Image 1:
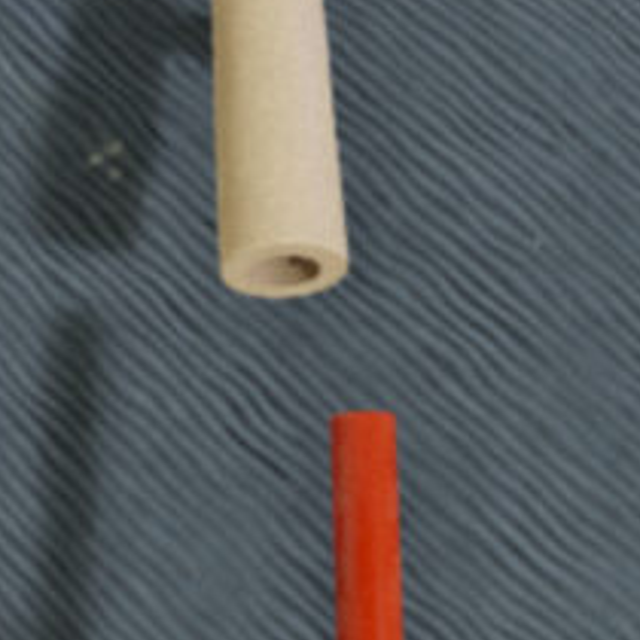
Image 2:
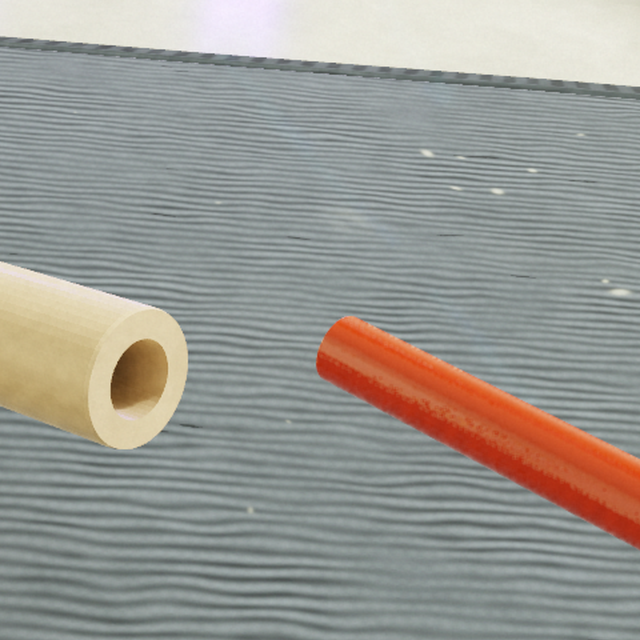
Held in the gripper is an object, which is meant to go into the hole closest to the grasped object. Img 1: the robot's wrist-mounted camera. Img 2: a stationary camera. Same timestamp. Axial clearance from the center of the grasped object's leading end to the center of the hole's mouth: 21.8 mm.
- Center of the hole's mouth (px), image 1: (284, 271)
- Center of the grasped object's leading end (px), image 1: (362, 415)
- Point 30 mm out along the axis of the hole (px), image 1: (302, 503)
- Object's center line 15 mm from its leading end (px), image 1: (366, 547)
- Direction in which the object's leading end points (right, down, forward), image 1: [-0.03, -0.95, 0.31]
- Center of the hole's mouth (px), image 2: (139, 379)
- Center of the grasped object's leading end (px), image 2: (338, 347)
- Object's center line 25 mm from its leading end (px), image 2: (536, 450)
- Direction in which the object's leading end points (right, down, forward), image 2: [-0.72, -0.38, 0.58]
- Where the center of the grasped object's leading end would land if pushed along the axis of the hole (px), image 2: (184, 303)
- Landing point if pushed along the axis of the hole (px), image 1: (345, 243)
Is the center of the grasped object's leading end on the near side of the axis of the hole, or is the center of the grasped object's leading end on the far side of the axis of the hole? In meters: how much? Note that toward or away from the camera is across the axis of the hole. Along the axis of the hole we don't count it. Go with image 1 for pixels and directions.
Near side, 0.007 m
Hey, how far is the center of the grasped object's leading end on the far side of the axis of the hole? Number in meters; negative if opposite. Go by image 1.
-0.007
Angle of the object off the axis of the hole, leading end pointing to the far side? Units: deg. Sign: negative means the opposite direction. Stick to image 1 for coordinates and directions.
-9
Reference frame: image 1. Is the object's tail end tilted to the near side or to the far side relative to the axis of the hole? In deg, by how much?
Far side, 9 degrees
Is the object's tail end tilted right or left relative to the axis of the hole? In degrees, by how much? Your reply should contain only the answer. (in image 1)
Left, 4 degrees
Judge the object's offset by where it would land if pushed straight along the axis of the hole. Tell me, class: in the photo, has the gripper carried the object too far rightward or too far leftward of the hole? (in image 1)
It has carried it too far rightward.
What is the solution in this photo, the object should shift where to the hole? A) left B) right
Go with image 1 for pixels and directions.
A
